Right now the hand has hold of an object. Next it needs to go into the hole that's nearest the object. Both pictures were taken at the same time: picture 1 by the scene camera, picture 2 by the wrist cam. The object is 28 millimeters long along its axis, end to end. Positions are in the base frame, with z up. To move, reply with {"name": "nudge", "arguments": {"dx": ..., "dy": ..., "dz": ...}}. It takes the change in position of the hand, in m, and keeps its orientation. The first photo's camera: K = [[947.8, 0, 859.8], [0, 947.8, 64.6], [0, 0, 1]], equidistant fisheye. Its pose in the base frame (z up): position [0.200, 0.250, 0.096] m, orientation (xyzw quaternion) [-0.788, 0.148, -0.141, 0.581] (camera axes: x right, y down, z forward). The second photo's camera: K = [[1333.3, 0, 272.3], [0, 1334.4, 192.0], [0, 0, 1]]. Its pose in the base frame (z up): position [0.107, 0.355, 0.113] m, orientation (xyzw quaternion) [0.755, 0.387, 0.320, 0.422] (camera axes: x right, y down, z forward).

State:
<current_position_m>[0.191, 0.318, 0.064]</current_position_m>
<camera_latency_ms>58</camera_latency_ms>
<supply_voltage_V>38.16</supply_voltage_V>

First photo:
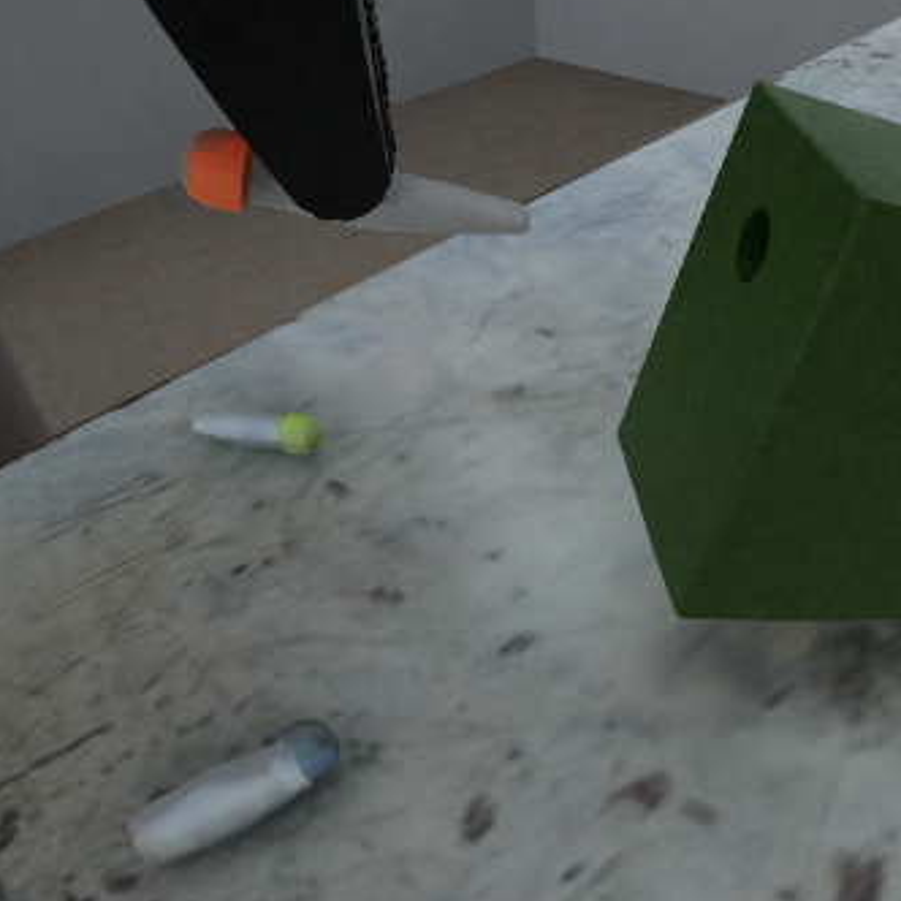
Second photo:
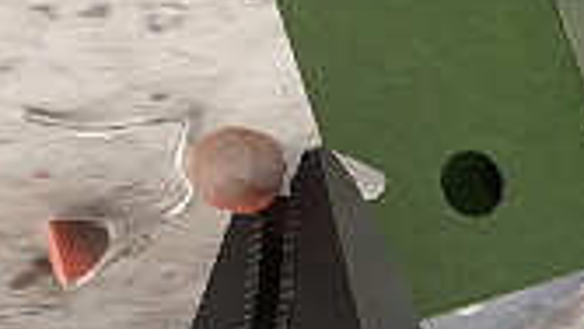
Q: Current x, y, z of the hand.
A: [0.191, 0.318, 0.064]

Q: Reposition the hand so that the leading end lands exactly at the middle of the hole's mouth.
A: {"name": "nudge", "arguments": {"dx": 0.019, "dy": 0.003, "dz": -0.006}}

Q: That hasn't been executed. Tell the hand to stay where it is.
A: {"name": "nudge", "arguments": {"dx": 0.000, "dy": 0.000, "dz": 0.000}}
